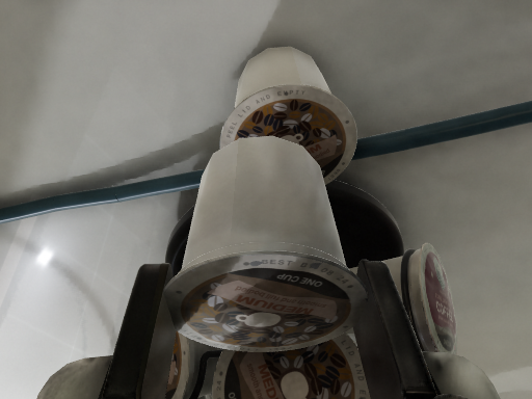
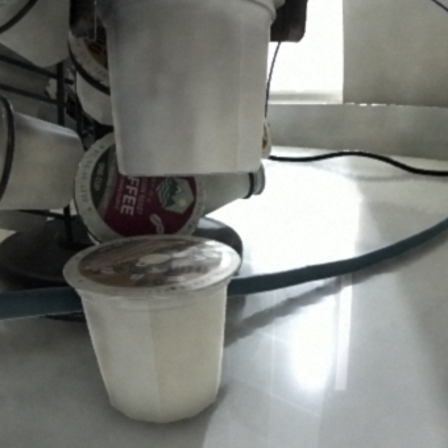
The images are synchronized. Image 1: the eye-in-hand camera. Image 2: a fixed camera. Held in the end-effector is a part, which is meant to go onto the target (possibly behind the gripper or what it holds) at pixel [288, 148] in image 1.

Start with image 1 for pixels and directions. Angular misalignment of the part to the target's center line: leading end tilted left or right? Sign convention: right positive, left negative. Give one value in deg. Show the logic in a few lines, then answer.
Leading end at (262, 179)
30 mm back along its center line: (263, 260)
If it were straight, that would be at (266, 254)
The difference has a component of 3.4 px left
At about 3.76 px/mm, that's 3.4 / 3.76 = 0.9 mm
Its rear end leans asin(0.9 / 30) = 2° that way, so its leading end points right
Final answer: 2

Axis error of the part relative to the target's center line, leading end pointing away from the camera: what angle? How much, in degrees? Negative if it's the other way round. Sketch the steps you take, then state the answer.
Leading end at (262, 179)
30 mm back along its center line: (263, 260)
If it were straight, that would be at (266, 254)
The difference has a component of 5.4 px farther from the camera
At about 2.35 px/mm, that's 5.4 / 2.35 = 2.3 mm
Its rear end leans asin(2.3 / 30) = 4° that way, so its leading end points closer to the camera
Final answer: -4

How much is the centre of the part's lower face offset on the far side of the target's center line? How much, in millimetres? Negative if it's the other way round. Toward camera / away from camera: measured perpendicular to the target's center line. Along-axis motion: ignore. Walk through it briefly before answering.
Image 1: leading end at (262, 179), target at (288, 148)
Image 2: leading end at (190, 171), target at (151, 256)
Let g be the gap along the axis, d the offset away from image 1's camera, and s the offset to the right in image 1
s ≈ -10.1 mm
In image 1 it looks 8.4 mm out along the axis: 0.61 g + 0.79 d + 0.04 s = 8.4
In image 2 it looks 21.3 mm out along the axis: 0.94 g + 0.32 d - 0.07 s = 21.3
Solving: g = 24.6 mm, d = -7.8 mm
Final answer: -7.8
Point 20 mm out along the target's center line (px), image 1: (293, 185)
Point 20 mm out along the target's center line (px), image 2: (146, 187)
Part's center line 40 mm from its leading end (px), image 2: (188, 21)
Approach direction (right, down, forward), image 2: [0.01, 0.97, 0.24]
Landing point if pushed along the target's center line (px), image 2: (193, 260)
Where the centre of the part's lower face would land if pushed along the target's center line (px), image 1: (259, 133)
